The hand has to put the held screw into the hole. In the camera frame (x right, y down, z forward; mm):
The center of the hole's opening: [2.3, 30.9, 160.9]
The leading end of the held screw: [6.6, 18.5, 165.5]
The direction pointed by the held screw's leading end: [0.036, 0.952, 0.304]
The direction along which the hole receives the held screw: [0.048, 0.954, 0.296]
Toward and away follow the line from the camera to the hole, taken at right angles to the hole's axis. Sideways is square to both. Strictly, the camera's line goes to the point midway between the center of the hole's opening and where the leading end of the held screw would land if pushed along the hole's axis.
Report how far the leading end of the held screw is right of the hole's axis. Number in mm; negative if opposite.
4.8

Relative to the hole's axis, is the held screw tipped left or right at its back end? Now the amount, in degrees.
1° right

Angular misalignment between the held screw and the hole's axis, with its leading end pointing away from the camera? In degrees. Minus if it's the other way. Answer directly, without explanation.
0

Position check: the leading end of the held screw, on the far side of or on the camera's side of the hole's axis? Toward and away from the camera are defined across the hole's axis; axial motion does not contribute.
Far side
